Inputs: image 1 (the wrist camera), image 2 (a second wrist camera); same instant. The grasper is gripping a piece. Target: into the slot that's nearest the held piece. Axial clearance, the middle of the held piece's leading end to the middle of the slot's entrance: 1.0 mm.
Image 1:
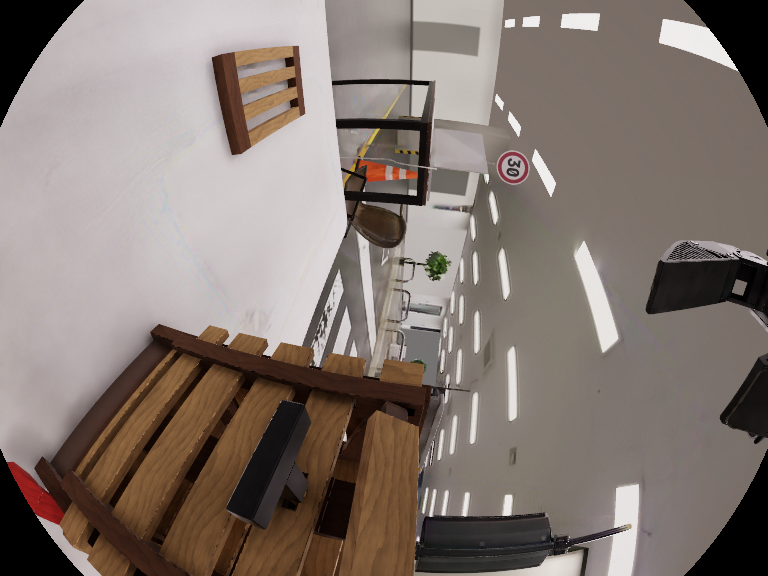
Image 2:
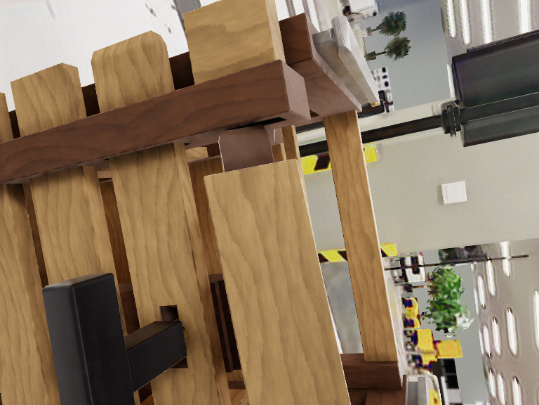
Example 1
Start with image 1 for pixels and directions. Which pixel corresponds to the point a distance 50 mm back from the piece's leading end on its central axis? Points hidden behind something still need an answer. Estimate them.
(385, 503)
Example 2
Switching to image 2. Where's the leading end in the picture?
(241, 129)
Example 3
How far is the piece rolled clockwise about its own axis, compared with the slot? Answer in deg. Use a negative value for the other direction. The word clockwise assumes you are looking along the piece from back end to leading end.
26
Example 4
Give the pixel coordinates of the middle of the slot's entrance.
(254, 125)
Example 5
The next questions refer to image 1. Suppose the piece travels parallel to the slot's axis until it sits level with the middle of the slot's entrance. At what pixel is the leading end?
(395, 405)
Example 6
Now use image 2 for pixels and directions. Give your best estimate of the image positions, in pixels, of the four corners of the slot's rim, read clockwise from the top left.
(223, 130), (277, 117), (284, 120), (233, 132)
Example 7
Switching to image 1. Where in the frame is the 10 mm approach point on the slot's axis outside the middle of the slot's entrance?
(395, 427)
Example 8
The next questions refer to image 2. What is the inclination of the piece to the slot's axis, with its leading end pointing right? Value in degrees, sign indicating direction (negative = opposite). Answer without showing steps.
-2
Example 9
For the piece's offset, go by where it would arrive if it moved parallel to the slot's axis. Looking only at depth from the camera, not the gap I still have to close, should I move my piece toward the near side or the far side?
Toward the far side.
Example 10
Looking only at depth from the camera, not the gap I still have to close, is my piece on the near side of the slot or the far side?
It's on the near side.
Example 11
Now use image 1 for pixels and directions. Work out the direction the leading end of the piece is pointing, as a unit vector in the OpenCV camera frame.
[0.10, -0.43, 0.90]
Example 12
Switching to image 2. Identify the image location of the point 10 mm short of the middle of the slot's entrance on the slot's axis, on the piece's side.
(261, 164)
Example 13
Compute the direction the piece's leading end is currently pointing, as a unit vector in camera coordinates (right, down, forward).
[-0.21, -0.97, 0.09]
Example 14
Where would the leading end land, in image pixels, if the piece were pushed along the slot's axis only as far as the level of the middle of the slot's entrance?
(240, 125)
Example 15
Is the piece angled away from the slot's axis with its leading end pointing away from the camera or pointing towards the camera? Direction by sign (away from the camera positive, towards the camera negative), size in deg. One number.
6
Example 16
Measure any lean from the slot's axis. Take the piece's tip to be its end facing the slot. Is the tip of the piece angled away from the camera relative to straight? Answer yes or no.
yes
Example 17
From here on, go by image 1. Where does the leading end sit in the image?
(395, 406)
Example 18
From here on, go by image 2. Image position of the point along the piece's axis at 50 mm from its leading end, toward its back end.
(284, 336)
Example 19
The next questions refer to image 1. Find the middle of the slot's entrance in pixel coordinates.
(398, 410)
